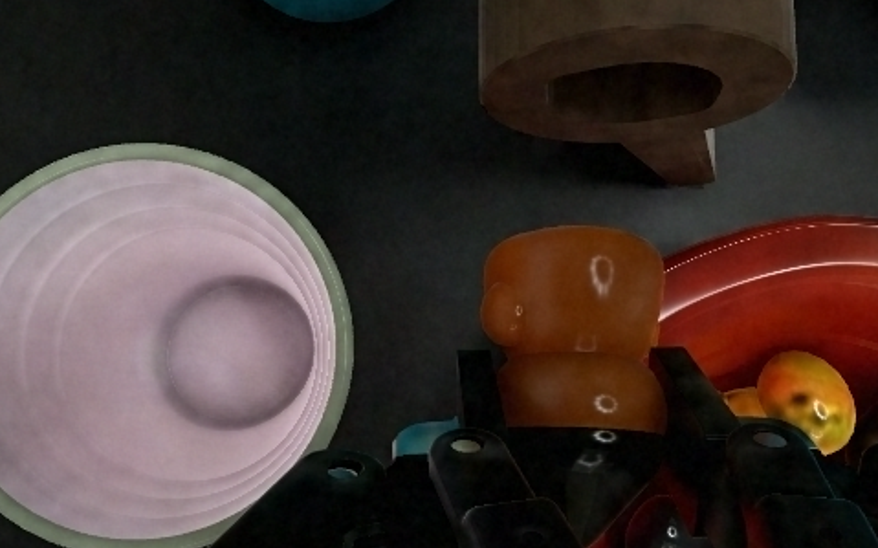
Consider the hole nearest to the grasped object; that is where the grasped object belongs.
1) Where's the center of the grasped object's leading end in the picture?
(569, 242)

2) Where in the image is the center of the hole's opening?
(631, 95)

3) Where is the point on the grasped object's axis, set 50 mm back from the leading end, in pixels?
(574, 487)

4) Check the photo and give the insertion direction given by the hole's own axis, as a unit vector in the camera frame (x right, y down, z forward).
[0.01, -0.99, 0.13]

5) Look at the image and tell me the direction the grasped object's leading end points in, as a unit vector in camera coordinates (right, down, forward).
[0.02, -0.97, 0.25]

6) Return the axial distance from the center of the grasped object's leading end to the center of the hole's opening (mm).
34.6 mm

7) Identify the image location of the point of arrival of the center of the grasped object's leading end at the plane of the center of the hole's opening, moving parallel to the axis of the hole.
(566, 84)

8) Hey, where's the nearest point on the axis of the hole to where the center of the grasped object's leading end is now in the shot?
(635, 248)

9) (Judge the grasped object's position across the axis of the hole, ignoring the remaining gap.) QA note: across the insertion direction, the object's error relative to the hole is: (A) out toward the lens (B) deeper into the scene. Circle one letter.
A

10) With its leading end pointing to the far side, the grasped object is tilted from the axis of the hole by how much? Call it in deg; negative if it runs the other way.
7

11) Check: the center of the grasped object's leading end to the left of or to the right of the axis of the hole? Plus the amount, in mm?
left, 13.8 mm

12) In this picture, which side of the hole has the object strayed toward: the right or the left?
It has strayed toward the left.
